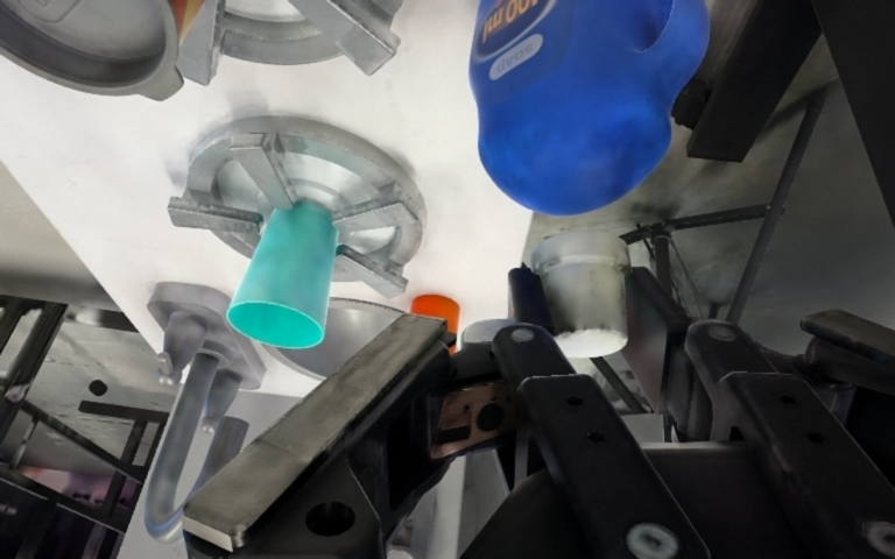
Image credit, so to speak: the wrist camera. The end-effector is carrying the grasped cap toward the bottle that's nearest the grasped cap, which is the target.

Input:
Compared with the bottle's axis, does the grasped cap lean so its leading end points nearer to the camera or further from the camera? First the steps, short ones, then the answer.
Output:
Leading end at [578, 255]
20 mm back along its center line: [585, 326]
If it were straight, that would be at [578, 322]
The difference has a component of 4.5 px further from the camera
At about 2.0 px/mm, that's 4.5 / 2.0 = 2.2 mm
Its tail end leans asin(2.2 / 20) = 6° that way, so its leading end points nearer to the camera
Answer: nearer
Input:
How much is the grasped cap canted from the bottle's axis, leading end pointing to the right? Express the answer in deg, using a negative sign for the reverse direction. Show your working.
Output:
Leading end at [578, 255]
20 mm back along its center line: [585, 326]
If it were straight, that would be at [578, 322]
The difference has a component of 7.0 px to the right
At about 4.2 px/mm, that's 7.0 / 4.2 = 1.7 mm
Its tail end leans asin(1.7 / 20) = 5° that way, so its leading end points to the left
Answer: -5
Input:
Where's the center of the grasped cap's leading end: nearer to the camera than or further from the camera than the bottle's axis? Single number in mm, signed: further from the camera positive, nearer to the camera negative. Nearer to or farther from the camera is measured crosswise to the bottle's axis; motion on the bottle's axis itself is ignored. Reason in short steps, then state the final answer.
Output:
Leading end at [578, 255], bottle at [578, 195]
Gap along the axis ≈ 15.9 mm
Pushed straight on, it lands at [578, 207]
Its miss has a component of 11.8 px further from the camera
Scale that way ≈ 2.4 px/mm
Offset = 11.8 / 2.4 = 4.9 mm
Answer: 4.9
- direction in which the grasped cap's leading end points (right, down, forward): [0.01, -0.89, 0.45]
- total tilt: 8°
